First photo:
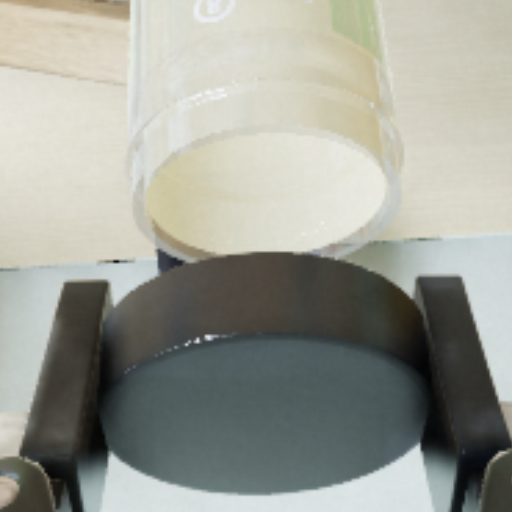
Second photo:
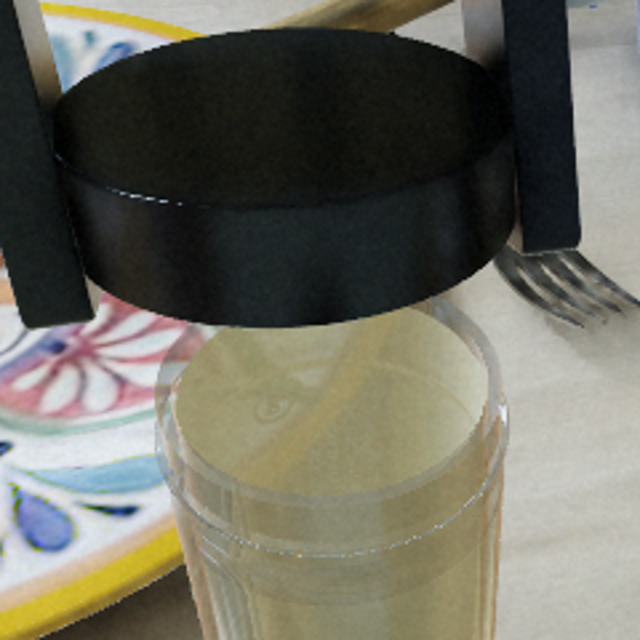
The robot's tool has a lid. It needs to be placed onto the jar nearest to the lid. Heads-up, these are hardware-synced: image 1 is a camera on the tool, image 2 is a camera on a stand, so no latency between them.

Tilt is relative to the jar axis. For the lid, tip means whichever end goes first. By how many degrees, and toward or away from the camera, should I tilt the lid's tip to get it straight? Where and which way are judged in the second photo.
8 degrees, away from the camera.

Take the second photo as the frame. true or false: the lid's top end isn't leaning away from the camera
false

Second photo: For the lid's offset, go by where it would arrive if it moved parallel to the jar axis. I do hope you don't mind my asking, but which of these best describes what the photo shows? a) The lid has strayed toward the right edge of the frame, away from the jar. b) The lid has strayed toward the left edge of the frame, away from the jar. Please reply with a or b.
b

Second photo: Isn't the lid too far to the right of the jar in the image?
No

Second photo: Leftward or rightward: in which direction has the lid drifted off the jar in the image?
Leftward
